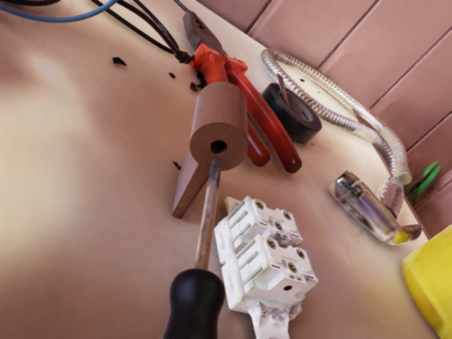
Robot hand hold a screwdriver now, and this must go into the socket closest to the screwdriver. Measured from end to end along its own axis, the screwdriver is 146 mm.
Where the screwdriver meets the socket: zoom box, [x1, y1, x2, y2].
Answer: [180, 110, 280, 210]
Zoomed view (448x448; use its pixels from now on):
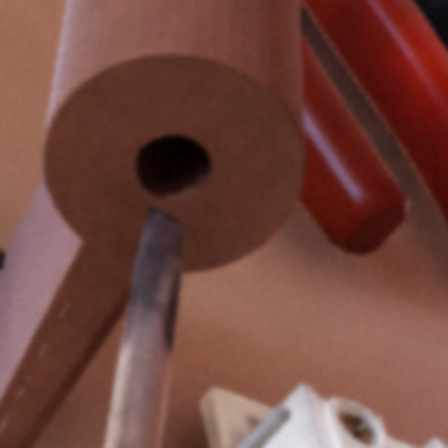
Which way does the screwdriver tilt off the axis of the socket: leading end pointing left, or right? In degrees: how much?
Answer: Right, 3.0°
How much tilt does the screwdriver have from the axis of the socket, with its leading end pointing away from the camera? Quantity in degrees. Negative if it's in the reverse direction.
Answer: -6.6
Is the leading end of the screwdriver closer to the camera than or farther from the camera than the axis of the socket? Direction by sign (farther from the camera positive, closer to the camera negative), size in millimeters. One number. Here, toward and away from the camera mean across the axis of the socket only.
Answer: +0.5
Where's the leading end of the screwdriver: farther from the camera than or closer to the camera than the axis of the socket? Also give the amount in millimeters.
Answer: Farther, 0.5 mm
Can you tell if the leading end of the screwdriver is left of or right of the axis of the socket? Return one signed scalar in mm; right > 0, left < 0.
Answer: -0.4
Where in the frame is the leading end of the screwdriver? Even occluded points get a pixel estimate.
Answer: [166, 216]
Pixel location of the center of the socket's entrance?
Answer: [173, 167]
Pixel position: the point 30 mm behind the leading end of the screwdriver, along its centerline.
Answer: [134, 436]
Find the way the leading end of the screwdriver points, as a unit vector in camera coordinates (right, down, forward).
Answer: [0.08, -0.66, 0.75]
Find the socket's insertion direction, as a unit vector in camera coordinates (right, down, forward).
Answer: [0.02, -0.57, 0.82]
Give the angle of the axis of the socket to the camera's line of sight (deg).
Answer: 32.3°
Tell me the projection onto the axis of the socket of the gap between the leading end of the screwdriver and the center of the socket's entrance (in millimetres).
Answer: 8.2 mm
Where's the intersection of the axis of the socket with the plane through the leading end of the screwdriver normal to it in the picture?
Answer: [170, 212]
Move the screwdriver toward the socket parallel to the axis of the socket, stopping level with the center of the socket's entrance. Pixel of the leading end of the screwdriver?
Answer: [169, 171]
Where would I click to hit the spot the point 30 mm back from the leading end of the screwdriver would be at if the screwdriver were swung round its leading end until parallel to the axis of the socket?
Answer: [153, 408]
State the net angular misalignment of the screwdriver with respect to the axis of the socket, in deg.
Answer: 7.2°
